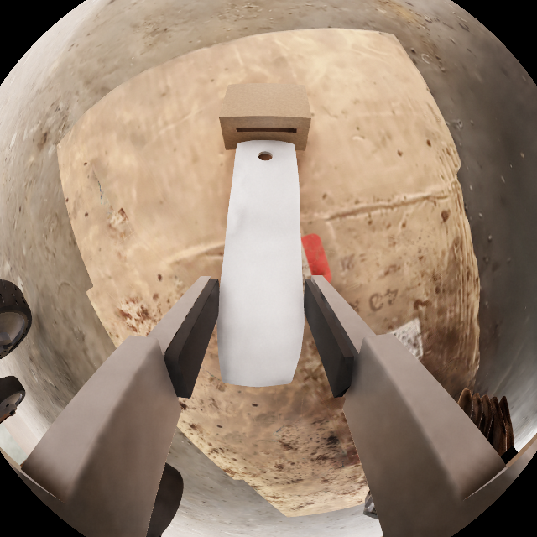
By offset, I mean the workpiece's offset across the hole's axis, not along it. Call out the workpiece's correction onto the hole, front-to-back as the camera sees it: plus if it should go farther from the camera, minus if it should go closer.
-7 mm
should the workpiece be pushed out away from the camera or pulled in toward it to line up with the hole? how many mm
pulled in toward the camera, 7 mm
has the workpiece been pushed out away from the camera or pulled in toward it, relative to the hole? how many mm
pushed out away from the camera, 7 mm
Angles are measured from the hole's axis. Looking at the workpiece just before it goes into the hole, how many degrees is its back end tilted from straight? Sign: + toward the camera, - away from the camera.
+6°
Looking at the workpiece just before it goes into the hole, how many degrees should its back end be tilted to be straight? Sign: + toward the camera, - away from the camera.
-6°
